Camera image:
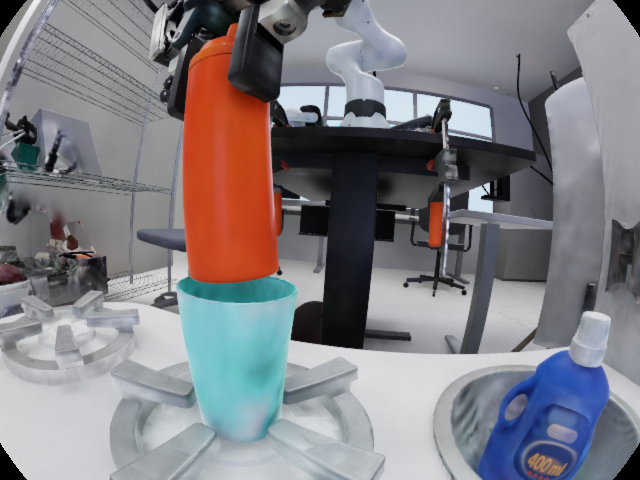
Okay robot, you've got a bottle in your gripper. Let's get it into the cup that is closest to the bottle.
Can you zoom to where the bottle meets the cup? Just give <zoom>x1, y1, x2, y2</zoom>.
<zoom>80, 30, 410, 360</zoom>
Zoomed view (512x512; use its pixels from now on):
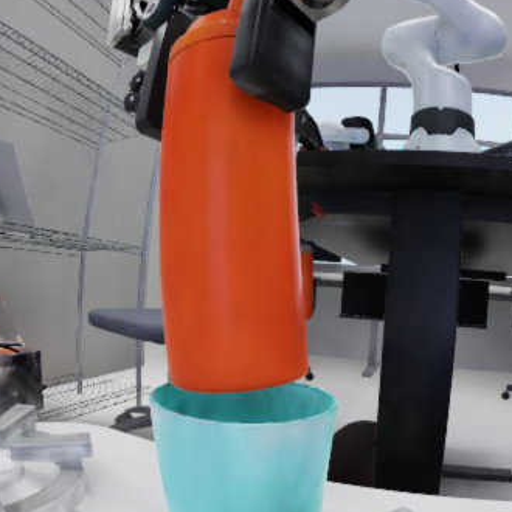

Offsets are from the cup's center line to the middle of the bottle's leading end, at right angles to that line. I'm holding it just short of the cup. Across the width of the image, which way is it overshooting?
To the left.

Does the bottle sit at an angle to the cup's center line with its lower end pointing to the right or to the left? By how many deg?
Right, 7°

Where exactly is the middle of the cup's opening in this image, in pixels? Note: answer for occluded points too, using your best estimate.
(243, 395)

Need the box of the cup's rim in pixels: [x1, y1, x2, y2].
[154, 377, 332, 424]

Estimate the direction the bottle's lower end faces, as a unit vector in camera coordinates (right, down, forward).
[0.04, 0.99, 0.10]

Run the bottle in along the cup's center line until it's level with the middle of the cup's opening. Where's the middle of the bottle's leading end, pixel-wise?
(239, 395)

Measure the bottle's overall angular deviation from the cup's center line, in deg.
7°
